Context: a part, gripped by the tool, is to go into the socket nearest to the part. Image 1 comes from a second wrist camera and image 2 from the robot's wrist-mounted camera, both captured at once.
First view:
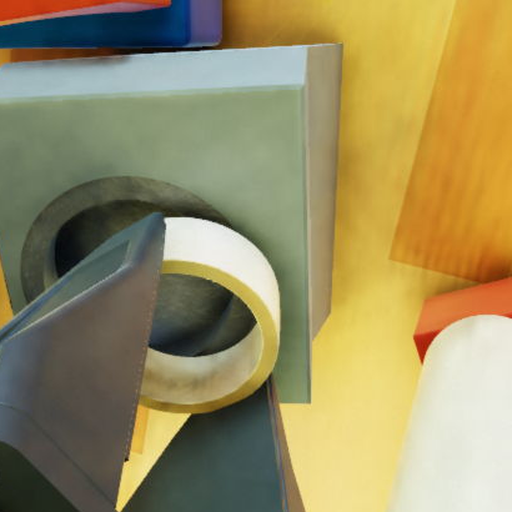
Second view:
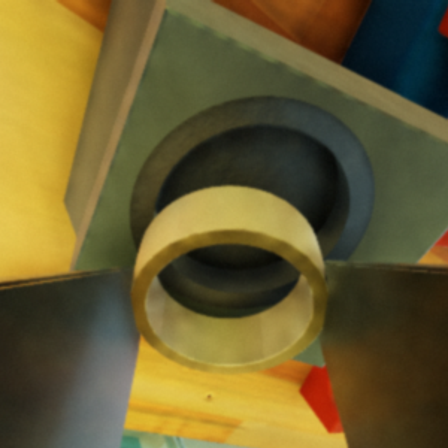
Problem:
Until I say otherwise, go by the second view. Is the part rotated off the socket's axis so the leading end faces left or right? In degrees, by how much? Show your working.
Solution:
Leading end at [228, 265]
10 mm back along its center line: [228, 295]
If it were straight, that would be at [233, 294]
The difference has a component of 4.8 px left
At about 4.84 px/mm, that's 4.8 / 4.84 = 1.0 mm
Its tail end leans asin(1.0 / 10) = 6° that way, so its leading end points right
Final answer: right, 6 deg
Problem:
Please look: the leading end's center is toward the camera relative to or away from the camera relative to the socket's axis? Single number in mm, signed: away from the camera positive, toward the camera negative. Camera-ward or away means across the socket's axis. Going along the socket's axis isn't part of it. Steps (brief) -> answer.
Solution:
The second view: leading end at [228, 265], socket at [251, 219]
The first view: leading end at [185, 297], socket at [137, 288]
Let g be the gap along the axis, d the offset away from the second view's camera, and s the offset to the right in the second view
s ≈ -7.1 mm
In the second view it looks 8.2 mm out along the axis: 0.56 g + 0.83 d + 0.05 s = 8.2
In the first view it looks -1.7 mm out along the axis: 0.54 g - 0.74 d - 0.4 s = -1.7
Solving: g = 3.0 mm, d = 8.3 mm
Final answer: 8.3
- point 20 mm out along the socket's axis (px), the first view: [117, 339]
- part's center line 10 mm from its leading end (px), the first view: [180, 326]
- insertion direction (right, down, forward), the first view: [0.13, -0.53, 0.84]
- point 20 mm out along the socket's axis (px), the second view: [267, 279]
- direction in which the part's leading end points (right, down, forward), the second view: [0.05, -0.67, 0.74]
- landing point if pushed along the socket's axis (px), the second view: [226, 257]
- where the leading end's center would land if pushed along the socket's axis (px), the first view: [187, 290]
